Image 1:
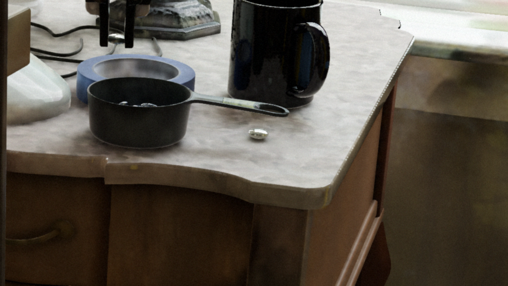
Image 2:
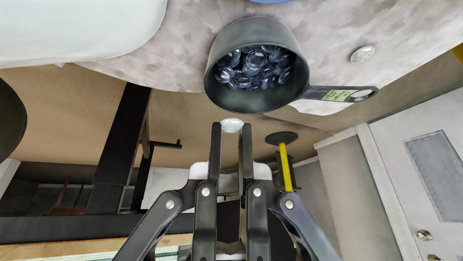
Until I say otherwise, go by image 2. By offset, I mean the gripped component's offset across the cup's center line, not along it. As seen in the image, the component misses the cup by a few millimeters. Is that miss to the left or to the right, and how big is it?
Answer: To the left, 19.2 mm
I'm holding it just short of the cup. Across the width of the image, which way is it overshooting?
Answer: To the left.
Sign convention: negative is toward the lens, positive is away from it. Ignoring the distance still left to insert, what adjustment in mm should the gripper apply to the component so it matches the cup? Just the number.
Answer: 12.5
